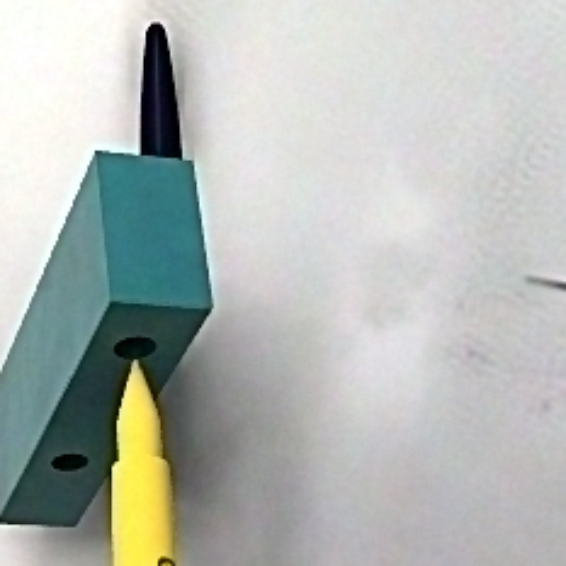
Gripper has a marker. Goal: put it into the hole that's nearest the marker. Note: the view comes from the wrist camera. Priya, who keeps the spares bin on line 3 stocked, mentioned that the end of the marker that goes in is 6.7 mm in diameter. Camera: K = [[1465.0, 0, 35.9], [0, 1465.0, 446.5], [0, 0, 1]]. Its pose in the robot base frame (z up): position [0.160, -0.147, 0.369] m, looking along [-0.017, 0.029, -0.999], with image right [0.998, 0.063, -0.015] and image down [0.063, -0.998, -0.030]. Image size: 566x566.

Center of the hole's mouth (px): (134, 348)
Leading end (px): (135, 359)
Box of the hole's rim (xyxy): [113, 336, 156, 359]
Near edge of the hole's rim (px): (133, 336)
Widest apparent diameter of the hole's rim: 43 px
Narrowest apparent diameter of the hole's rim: 22 px
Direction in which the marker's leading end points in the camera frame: [-0.01, -0.88, 0.47]
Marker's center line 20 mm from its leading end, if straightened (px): (146, 458)
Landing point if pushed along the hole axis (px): (134, 352)
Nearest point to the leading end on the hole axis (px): (135, 355)
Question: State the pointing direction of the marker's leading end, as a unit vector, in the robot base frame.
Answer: [-0.07, 0.89, -0.44]
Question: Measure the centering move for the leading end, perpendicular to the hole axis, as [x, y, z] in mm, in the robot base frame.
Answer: [-0.1, 0.7, 1.5]
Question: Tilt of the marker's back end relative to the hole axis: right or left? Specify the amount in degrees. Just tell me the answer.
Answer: 3 degrees left
